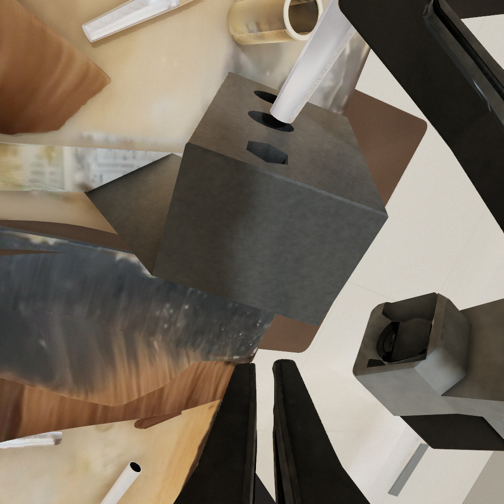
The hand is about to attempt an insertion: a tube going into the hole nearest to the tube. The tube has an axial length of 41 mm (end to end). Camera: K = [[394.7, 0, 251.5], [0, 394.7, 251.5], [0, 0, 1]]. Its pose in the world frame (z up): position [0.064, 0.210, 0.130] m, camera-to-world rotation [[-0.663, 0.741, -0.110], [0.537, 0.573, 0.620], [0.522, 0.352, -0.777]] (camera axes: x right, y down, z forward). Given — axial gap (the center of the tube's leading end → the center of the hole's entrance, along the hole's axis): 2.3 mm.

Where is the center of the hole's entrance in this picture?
(271, 121)
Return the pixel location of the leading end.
(281, 116)
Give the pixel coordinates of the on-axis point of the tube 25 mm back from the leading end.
(339, 21)
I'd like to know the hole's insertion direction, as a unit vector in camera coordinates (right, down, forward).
[-0.33, 0.76, 0.56]
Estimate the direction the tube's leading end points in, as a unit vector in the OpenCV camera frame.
[-0.41, 0.50, 0.76]
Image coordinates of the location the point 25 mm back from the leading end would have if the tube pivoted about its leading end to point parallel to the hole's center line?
(324, 4)
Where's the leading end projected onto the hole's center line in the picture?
(274, 112)
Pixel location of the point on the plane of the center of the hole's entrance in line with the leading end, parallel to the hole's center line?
(277, 125)
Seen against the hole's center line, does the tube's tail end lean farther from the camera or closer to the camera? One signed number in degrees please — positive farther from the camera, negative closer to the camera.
-17.4
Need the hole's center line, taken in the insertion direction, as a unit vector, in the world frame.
[0.72, 0.61, -0.34]
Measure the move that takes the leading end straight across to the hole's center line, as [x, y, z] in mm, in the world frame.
[0.2, -1.2, -1.8]
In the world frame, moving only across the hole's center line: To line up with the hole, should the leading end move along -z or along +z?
-z
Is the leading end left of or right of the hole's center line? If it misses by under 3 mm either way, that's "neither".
neither
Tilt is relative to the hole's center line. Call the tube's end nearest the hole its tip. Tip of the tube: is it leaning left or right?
Left.
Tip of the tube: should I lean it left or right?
Right.
